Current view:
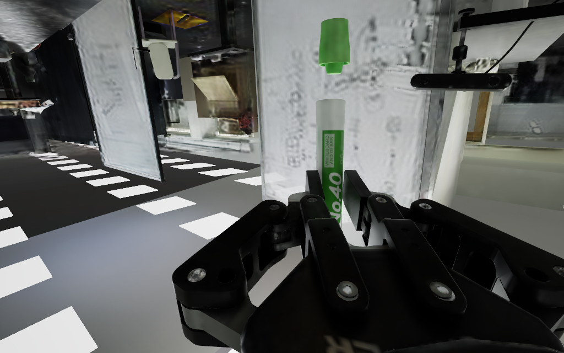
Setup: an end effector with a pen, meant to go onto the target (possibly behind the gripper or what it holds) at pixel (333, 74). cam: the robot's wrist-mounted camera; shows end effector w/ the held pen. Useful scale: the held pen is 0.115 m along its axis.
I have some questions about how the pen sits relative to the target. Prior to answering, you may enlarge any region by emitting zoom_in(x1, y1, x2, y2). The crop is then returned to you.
zoom_in(280, 60, 390, 170)
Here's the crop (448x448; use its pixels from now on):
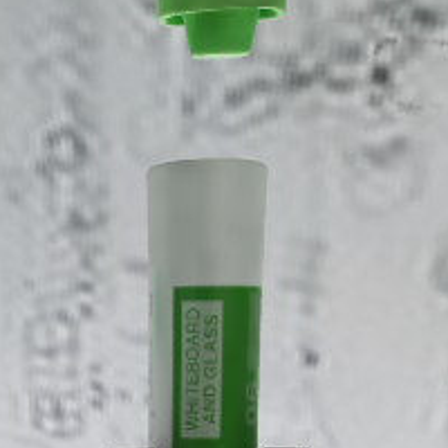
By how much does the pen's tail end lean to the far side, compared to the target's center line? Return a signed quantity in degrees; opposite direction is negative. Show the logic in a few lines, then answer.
If it were straight, the pen would be seen about 90° from end-on
It's seen about 81° from end-on
Its tail end leans 90 - 81 = 9° to the near side, so its leading end points to the far side
Answer: -9
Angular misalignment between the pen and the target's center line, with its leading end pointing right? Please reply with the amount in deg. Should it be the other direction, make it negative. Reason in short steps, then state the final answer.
Leading end at (206, 166)
30 mm back along its center line: (203, 364)
If it were straight, that would be at (204, 361)
The difference has a component of 0.6 px left
At about 6.38 px/mm, that's 0.6 / 6.38 = 0.1 mm
Its tail end leans asin(0.1 / 30) = 0° that way
Answer: 0
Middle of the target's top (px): (220, 56)
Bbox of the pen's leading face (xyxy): [146, 156, 268, 175]
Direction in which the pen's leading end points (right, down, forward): [-0.01, -0.99, -0.13]
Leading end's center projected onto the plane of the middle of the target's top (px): (207, 57)
